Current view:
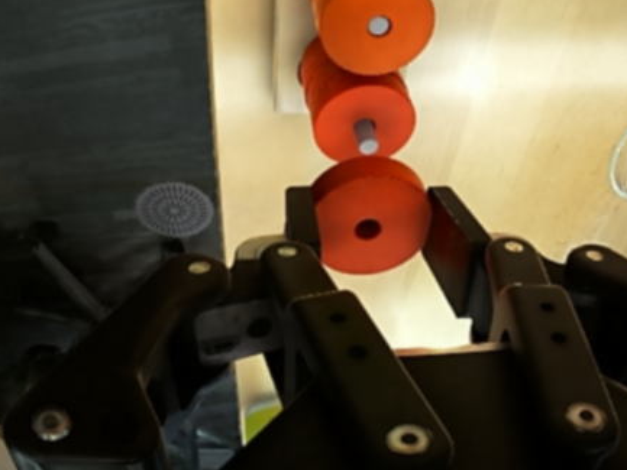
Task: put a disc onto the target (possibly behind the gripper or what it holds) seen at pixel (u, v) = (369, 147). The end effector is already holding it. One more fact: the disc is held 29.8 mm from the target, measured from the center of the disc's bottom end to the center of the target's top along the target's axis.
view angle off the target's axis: 43 degrees
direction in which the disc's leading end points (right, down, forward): [-0.05, -0.56, 0.83]
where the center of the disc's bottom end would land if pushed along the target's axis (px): [348, 141]
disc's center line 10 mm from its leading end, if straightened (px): [371, 233]
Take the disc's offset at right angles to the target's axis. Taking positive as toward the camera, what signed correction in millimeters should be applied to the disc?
-5 mm
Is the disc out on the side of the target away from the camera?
No
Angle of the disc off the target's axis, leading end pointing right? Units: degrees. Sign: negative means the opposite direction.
0
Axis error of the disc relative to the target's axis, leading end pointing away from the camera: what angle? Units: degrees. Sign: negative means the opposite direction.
10
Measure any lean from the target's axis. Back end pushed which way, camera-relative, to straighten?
Away from the camera.
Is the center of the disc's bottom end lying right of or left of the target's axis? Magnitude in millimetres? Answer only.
left, 6 mm
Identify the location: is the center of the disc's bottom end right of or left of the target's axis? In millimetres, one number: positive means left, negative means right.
6
